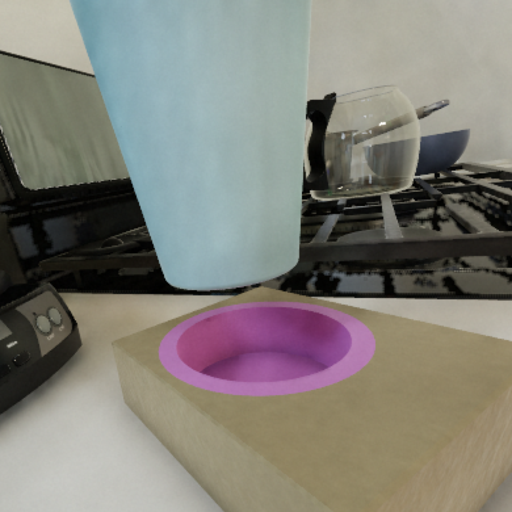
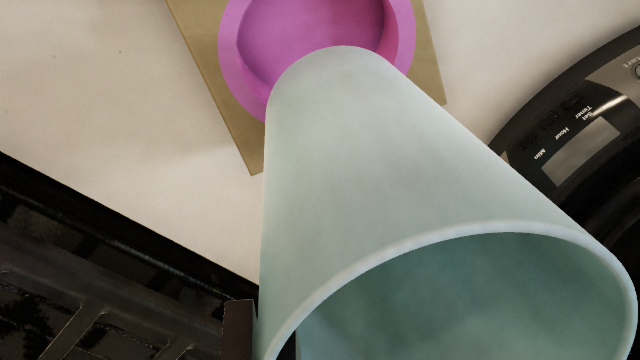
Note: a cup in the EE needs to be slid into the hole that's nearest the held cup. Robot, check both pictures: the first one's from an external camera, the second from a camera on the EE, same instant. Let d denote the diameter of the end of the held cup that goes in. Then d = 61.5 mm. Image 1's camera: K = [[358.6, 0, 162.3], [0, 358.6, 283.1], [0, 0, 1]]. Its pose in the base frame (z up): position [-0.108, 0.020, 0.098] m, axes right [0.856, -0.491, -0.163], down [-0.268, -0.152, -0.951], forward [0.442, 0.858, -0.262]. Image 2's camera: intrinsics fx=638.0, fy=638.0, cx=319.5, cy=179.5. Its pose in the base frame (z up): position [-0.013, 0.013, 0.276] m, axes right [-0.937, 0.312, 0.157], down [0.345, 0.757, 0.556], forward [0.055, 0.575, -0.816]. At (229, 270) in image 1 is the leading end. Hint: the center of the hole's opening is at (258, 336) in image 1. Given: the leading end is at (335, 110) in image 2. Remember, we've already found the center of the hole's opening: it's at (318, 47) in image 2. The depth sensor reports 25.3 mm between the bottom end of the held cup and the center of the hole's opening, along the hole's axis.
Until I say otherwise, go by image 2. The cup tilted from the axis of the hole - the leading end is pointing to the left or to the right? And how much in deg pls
1° left

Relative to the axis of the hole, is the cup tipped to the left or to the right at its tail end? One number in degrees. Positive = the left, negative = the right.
-1

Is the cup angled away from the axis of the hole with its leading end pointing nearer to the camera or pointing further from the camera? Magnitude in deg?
1° nearer

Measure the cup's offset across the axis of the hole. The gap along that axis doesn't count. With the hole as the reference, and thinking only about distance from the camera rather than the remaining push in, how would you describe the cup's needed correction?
Closer to the camera

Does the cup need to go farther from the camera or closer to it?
Closer to the camera, by 16.0 mm.
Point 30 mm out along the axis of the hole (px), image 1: (250, 265)
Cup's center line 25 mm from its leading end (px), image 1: (221, 211)
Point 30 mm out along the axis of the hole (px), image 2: (331, 78)
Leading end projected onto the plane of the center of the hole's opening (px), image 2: (325, 82)
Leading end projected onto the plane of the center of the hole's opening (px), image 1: (236, 324)
